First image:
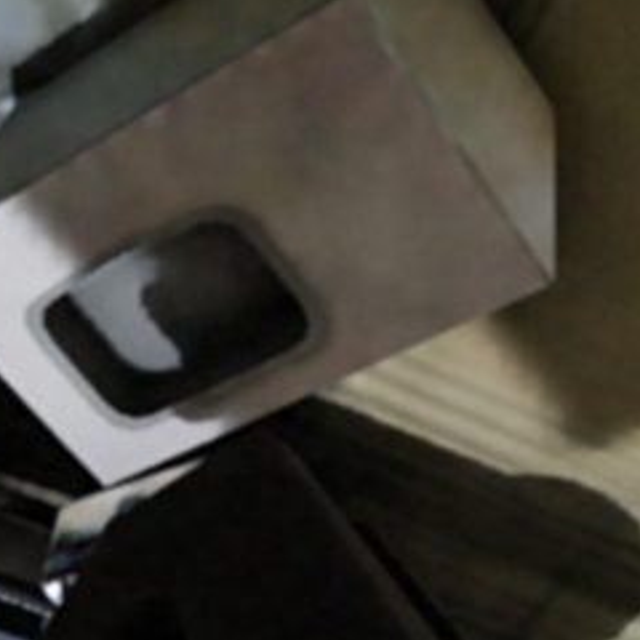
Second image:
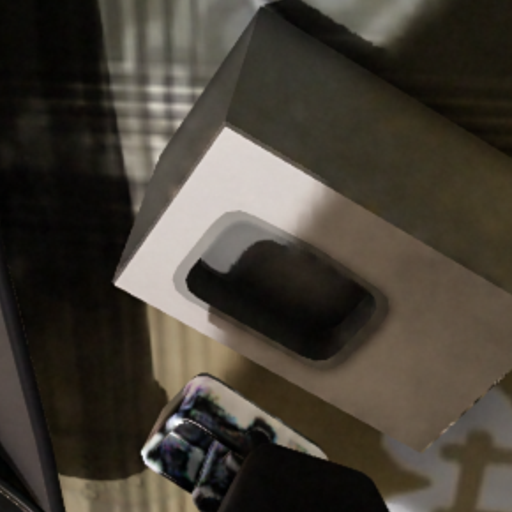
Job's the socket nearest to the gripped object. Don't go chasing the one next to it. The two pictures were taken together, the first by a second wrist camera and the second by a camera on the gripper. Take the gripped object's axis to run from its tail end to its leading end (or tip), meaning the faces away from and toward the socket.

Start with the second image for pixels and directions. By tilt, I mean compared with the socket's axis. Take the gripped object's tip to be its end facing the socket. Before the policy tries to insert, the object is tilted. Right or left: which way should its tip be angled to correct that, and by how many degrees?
Left, 6.5 degrees

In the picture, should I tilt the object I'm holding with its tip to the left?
Yes

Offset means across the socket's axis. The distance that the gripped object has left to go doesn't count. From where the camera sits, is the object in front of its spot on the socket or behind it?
behind

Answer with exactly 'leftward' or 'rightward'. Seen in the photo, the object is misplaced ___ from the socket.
leftward

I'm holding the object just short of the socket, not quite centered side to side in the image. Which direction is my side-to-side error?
Leftward.
